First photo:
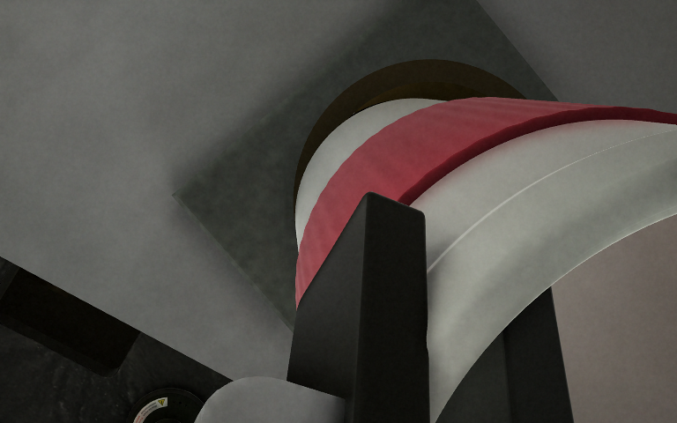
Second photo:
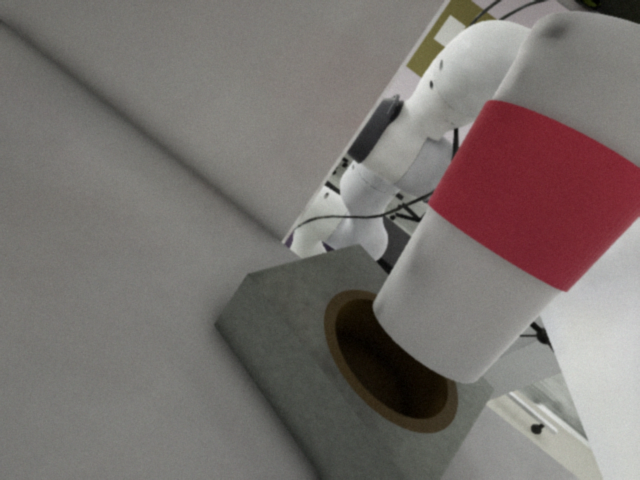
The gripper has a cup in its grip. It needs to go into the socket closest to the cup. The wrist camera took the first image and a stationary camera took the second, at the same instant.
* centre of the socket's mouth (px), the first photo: [435, 201]
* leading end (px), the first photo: [409, 214]
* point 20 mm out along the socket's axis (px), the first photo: [455, 199]
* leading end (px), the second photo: [424, 337]
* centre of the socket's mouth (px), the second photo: [392, 352]
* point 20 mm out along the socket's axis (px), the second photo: [415, 331]
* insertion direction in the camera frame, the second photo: [-0.52, 0.70, 0.49]
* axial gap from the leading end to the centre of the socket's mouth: 14.6 mm
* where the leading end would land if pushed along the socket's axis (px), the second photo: [407, 352]
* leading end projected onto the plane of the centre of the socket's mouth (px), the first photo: [398, 215]

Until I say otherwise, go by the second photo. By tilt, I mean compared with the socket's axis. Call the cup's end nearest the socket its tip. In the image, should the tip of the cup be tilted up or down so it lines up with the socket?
up

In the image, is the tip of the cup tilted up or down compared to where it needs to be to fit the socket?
down

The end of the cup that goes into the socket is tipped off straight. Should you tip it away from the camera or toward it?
away

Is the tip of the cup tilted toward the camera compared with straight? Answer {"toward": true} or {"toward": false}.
{"toward": true}

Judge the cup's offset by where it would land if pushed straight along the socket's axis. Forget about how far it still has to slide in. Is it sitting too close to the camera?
No

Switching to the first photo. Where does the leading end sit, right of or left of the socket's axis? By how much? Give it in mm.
left, 12.1 mm

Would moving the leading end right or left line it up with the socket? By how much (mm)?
right, 12.1 mm
